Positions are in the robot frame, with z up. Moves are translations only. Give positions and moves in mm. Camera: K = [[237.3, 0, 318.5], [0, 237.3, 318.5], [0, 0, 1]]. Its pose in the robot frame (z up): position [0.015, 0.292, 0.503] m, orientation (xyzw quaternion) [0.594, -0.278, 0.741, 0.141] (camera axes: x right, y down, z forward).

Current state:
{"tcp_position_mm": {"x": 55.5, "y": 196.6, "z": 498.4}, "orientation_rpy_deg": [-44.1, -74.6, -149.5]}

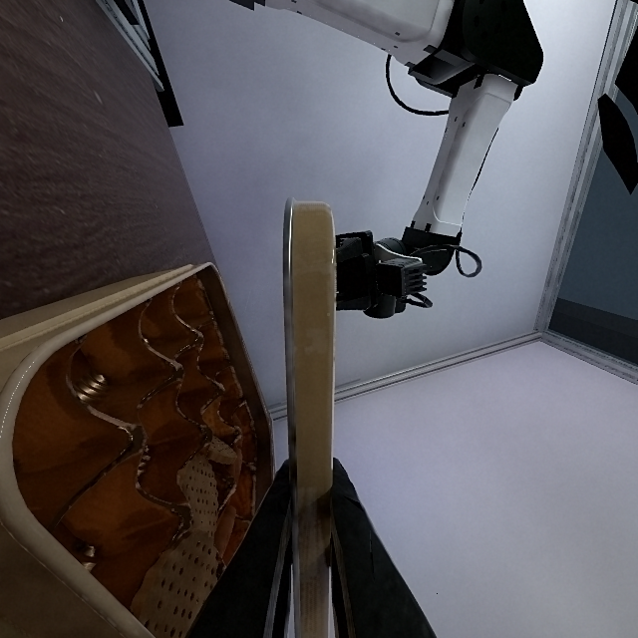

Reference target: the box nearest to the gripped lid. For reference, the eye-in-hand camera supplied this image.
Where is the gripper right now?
{"x": 55.5, "y": 196.6, "z": 498.4}
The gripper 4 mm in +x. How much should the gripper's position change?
{"x": 4.0, "y": 0.0, "z": 0.0}
